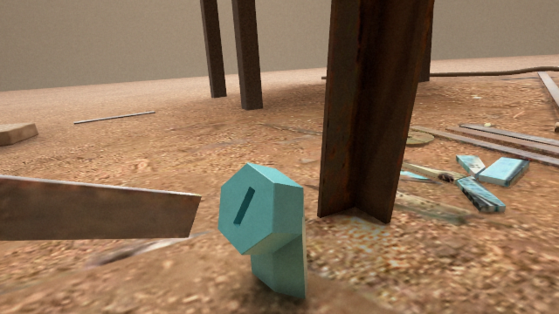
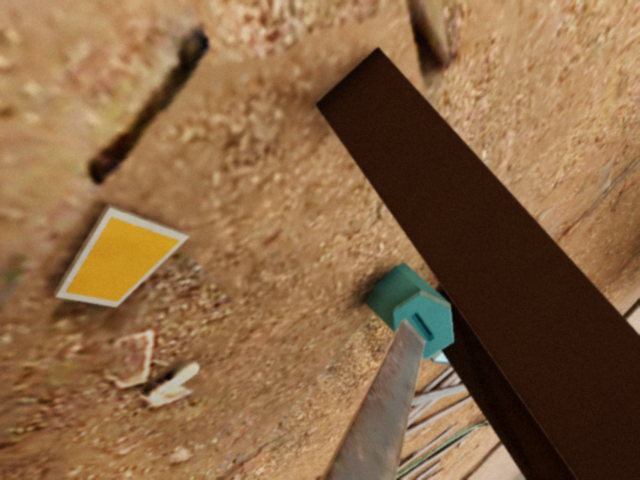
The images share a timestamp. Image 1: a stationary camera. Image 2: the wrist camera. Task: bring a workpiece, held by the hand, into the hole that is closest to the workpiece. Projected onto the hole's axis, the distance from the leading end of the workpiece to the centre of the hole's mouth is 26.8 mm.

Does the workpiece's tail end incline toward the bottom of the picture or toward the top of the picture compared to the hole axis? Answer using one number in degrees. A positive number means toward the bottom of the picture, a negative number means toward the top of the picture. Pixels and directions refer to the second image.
-1
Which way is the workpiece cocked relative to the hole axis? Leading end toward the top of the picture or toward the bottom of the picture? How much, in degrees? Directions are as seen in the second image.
down, 1°
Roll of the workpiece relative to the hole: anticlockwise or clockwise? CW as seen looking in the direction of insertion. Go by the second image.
anticlockwise
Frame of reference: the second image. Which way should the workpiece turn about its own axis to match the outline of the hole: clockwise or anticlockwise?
clockwise
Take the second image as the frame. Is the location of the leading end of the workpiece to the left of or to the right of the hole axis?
left
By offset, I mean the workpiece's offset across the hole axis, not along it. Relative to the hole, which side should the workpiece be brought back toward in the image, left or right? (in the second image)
Right
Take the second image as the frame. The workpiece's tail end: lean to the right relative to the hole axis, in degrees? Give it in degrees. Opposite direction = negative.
-1
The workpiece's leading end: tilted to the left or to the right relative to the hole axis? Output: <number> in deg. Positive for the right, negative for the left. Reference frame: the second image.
+1
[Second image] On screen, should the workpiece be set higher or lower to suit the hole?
lower
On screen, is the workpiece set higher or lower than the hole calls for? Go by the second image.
higher
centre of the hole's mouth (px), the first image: [244, 207]
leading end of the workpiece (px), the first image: [193, 215]
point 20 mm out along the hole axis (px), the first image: [209, 204]
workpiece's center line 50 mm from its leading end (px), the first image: [53, 210]
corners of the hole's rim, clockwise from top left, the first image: [249, 186], [255, 190], [238, 228], [232, 223]
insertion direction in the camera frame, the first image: [0.66, 0.18, 0.73]
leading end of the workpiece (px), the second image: [413, 330]
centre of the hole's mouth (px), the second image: [422, 327]
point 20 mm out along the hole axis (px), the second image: [421, 333]
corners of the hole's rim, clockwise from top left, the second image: [410, 316], [416, 312], [435, 338], [429, 341]
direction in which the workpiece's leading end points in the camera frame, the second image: [0.25, -0.03, 0.97]
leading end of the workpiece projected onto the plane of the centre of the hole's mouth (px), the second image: [416, 322]
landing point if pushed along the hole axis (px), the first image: [241, 218]
